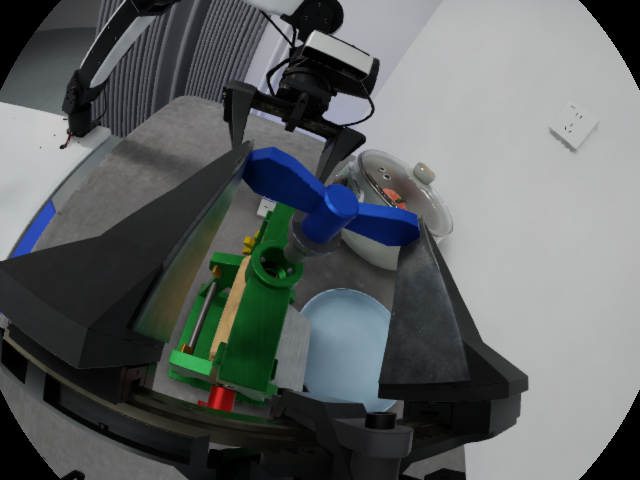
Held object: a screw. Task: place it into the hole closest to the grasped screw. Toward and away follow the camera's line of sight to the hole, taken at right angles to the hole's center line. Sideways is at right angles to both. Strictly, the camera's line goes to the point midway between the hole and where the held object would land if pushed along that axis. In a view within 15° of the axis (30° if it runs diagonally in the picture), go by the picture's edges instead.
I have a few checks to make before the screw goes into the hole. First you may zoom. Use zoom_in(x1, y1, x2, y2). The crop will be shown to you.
zoom_in(220, 190, 340, 310)
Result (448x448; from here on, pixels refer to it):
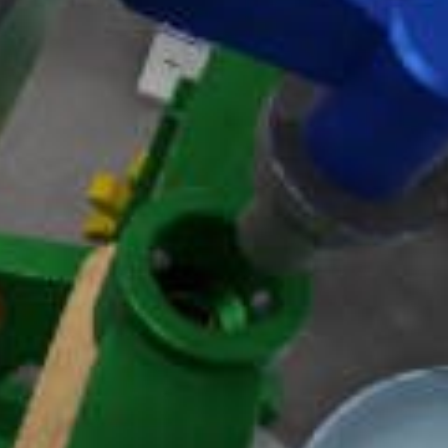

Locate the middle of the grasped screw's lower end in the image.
(274, 241)

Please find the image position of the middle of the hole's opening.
(218, 268)

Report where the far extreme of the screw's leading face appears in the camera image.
(293, 210)

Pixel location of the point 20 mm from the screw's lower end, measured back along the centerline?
(329, 179)

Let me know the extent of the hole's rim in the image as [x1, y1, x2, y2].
[151, 212, 282, 329]

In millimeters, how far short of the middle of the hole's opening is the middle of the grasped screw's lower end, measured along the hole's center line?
7.7 mm

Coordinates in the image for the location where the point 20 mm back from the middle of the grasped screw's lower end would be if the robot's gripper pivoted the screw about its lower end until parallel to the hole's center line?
(331, 153)

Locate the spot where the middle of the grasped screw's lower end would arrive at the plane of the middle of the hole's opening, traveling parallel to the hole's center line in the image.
(255, 269)

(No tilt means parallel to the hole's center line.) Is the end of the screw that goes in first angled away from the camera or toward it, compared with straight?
away

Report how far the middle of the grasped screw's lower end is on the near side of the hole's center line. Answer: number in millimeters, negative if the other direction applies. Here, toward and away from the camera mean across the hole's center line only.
-3.5

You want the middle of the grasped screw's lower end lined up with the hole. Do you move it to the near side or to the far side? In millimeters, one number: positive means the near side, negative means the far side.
3.5
